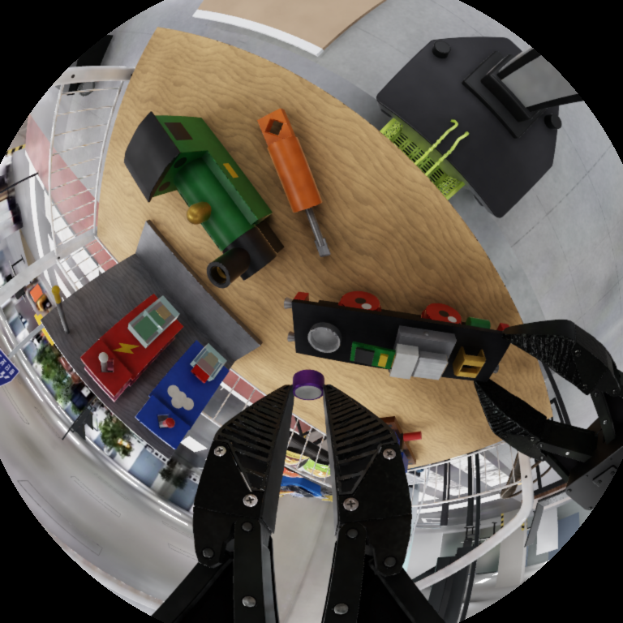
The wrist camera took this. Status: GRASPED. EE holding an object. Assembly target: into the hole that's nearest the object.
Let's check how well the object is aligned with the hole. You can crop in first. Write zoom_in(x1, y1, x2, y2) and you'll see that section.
zoom_in(250, 310, 380, 440)
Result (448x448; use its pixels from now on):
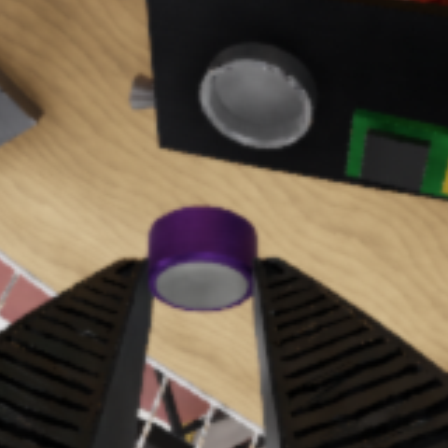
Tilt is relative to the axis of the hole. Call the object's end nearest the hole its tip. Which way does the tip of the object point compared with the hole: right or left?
Left
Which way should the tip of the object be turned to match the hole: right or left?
Right
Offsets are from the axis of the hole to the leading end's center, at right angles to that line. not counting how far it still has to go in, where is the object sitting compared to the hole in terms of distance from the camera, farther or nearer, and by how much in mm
nearer, 2 mm
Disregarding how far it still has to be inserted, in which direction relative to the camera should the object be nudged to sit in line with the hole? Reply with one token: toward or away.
away
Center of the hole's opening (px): (254,106)
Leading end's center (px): (203,235)
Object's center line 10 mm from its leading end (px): (201,286)
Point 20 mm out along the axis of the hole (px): (226,177)
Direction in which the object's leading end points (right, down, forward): [0.01, -0.63, 0.77]
